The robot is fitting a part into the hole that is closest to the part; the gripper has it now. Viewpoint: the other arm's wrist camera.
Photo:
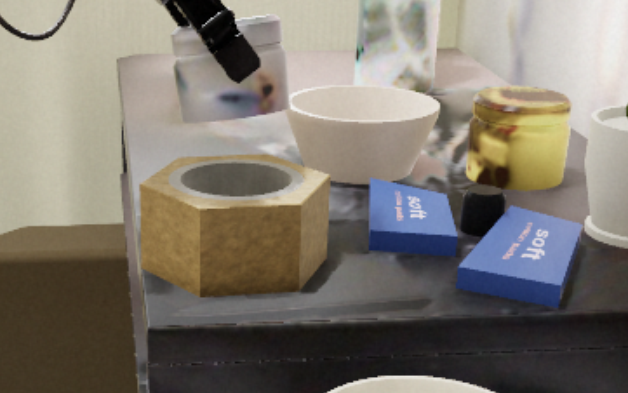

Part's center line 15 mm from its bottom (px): (232, 86)
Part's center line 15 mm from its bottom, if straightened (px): (236, 86)
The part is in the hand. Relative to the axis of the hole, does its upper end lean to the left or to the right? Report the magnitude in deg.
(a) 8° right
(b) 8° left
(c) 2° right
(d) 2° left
b
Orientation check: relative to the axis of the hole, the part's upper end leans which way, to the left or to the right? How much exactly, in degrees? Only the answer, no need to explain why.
Left, 8°
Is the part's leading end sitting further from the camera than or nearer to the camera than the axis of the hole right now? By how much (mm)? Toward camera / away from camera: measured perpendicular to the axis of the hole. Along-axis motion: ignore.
Unclear from this view: probably between 6 mm nearer and 8 mm further. I'd look again from closer, or from another side.
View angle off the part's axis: 85°
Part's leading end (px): (236, 114)
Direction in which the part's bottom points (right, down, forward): [0.13, 0.96, 0.25]
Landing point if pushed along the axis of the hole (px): (235, 178)
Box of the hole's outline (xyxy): [180, 162, 291, 196]
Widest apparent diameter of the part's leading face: 110 px
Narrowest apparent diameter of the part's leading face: 9 px
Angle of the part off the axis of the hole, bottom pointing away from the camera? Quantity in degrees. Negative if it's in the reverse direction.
-9
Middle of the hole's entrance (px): (236, 178)
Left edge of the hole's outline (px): (180, 178)
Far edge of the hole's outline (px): (236, 162)
